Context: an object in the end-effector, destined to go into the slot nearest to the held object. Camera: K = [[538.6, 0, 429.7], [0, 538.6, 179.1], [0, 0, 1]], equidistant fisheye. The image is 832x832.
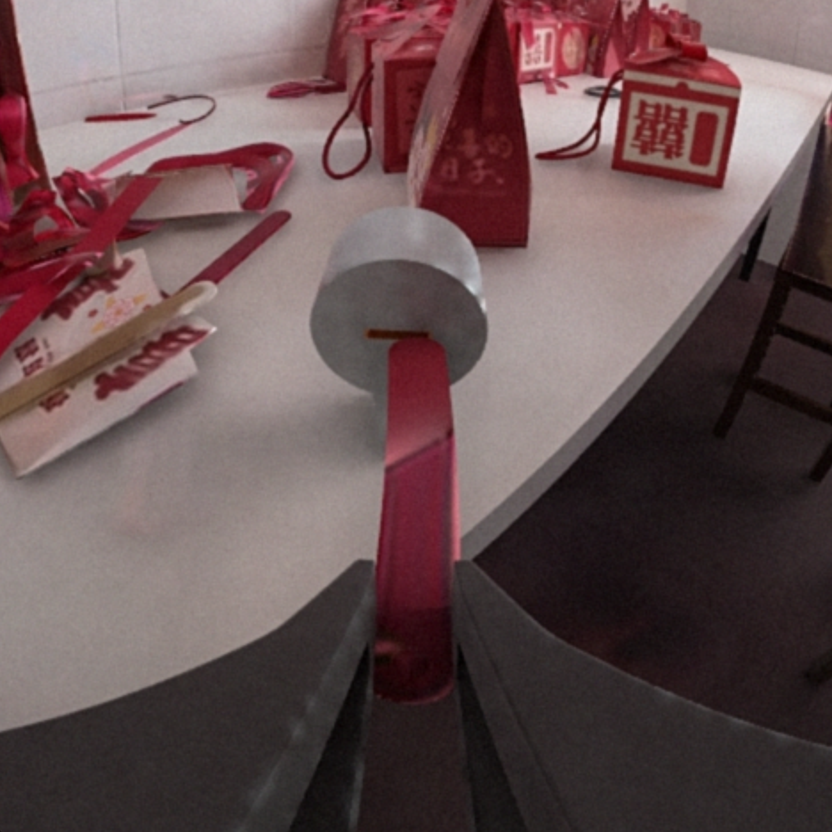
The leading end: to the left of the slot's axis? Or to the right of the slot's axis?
right

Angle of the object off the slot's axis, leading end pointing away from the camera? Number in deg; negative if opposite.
-1

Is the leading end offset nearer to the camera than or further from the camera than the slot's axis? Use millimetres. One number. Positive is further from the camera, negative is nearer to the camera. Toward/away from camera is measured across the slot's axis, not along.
-0.6

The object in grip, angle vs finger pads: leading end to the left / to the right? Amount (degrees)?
0°
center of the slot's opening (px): [398, 335]
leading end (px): [418, 339]
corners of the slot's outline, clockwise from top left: [367, 329], [428, 331], [428, 340], [367, 338]
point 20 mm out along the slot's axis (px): [393, 383]
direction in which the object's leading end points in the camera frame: [0.00, -0.37, 0.93]
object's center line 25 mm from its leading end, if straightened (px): [415, 403]
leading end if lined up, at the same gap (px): [397, 340]
